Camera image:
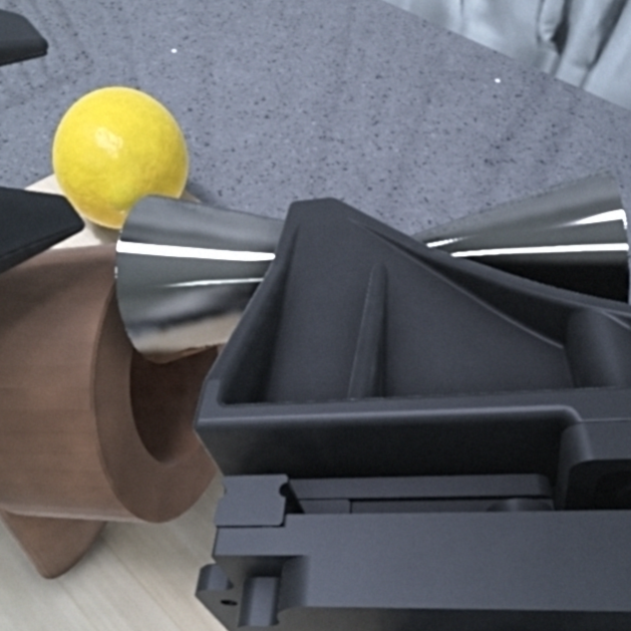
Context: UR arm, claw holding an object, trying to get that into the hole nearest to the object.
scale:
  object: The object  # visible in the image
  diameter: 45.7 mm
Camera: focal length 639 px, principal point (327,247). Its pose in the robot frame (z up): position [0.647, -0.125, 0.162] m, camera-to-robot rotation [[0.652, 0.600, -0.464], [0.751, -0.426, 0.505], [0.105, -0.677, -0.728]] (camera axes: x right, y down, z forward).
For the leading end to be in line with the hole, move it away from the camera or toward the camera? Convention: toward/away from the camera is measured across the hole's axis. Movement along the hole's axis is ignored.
away

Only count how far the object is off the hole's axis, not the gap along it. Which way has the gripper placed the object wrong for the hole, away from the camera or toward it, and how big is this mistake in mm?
Toward the camera, 18 mm.

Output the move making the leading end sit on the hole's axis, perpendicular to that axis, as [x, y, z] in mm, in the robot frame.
[15.2, -0.7, -29.0]

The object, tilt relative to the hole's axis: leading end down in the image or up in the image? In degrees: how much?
0°

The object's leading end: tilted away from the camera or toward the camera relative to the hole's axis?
toward

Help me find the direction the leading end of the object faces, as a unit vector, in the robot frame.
[-0.70, -0.65, -0.31]

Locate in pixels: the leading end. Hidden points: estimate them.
(159,277)

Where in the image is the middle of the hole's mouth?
(179,374)

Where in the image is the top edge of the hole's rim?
(179,289)

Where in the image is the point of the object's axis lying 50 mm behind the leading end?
(339,267)

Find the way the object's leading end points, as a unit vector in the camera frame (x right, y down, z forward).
[-0.97, 0.07, 0.22]

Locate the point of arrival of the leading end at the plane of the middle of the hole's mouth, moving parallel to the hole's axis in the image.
(145,278)

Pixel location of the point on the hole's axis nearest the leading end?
(193,374)
